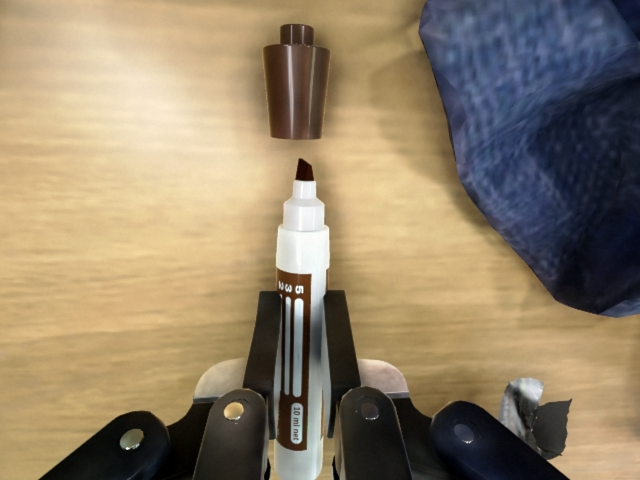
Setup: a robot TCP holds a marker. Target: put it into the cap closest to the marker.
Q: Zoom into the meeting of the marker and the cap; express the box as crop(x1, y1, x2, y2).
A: crop(240, 110, 390, 260)
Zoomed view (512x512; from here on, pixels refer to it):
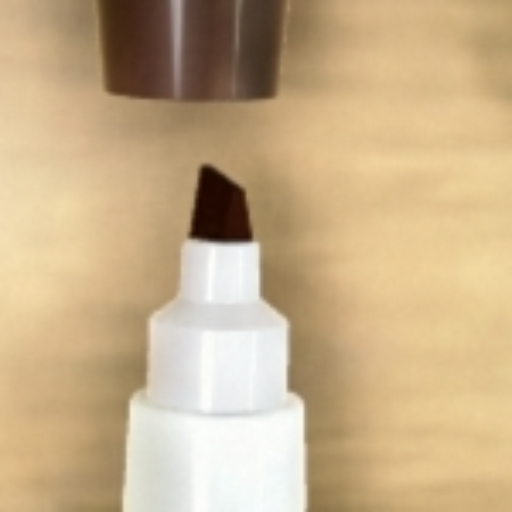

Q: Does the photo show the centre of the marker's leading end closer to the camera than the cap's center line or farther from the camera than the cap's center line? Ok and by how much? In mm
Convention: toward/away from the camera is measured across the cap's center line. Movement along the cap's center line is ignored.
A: Unclear from this view: somewhere between 9.0 mm closer and 8.0 mm farther. I'd look again from closer, or from another side.

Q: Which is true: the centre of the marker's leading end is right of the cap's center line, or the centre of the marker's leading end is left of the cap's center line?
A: right

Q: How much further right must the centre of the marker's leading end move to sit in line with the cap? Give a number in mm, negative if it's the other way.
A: -2.5

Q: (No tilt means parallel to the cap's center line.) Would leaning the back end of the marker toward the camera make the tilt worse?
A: Yes
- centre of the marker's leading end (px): x=218, y=165
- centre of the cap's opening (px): x=191, y=94
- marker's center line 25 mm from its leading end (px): x=212, y=443
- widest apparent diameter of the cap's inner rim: 159 px
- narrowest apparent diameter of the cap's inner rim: 12 px
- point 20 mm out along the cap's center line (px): x=189, y=317
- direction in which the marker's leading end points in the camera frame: [0.03, -0.97, -0.25]
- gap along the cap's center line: 5.7 mm
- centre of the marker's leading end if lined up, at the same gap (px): x=190, y=160
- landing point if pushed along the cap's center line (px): x=220, y=97
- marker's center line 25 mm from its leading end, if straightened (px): x=214, y=434
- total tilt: 6 deg
